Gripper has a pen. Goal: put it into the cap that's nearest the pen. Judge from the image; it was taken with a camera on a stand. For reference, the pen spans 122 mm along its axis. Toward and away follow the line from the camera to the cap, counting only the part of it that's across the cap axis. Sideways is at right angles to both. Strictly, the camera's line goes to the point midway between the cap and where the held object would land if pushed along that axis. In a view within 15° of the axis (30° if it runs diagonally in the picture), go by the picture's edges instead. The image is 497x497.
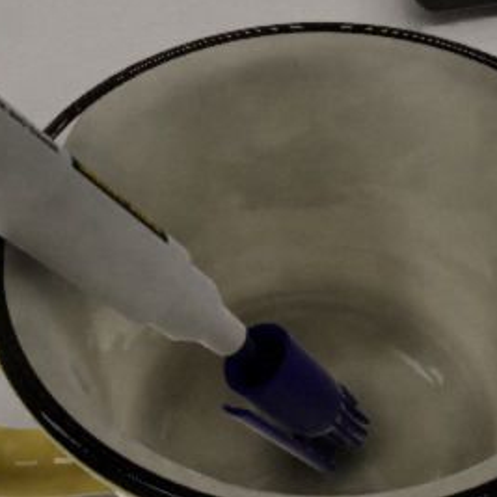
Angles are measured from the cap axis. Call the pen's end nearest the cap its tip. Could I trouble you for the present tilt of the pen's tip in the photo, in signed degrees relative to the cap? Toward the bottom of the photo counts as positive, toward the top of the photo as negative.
-2°

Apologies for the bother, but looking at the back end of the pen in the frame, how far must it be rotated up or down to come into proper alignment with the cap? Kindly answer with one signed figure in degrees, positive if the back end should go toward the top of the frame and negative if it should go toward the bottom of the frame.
+2°
